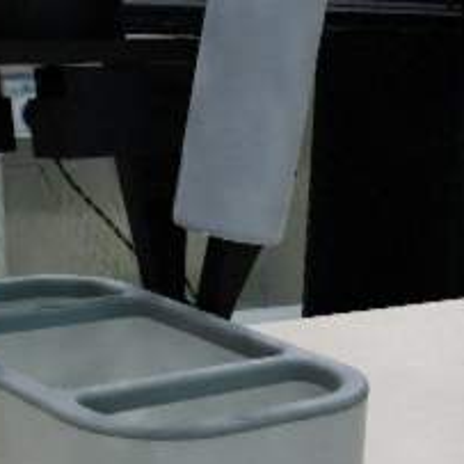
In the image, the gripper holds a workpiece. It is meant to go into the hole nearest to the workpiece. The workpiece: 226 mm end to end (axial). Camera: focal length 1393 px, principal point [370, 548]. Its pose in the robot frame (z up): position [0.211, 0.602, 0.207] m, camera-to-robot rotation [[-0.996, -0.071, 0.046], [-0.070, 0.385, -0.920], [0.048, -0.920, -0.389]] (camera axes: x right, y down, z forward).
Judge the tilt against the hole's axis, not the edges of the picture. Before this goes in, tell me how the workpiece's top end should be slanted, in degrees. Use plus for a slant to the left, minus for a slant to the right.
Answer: +10°
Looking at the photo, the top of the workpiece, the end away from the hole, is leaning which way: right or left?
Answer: right
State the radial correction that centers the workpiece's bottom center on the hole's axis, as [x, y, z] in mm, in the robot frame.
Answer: [-0.5, -0.2, 0.0]
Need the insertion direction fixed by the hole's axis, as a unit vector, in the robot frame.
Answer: [0.00, 0.00, -1.00]
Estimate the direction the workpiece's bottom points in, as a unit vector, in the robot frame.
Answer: [0.15, 0.10, -0.98]
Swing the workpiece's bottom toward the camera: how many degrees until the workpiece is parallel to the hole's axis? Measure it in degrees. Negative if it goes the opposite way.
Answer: -4
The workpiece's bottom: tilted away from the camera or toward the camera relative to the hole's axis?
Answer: toward
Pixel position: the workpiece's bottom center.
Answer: [226, 234]
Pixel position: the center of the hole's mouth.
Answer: [227, 390]
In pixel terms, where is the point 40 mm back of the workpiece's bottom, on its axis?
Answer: [259, 44]
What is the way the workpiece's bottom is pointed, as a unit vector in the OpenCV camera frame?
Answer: [-0.21, 0.93, 0.30]
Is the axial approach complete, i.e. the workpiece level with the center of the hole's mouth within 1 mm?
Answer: no
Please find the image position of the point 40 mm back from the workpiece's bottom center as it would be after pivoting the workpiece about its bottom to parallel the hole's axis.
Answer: [228, 40]
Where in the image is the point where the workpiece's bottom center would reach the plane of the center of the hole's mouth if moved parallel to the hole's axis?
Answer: [225, 390]
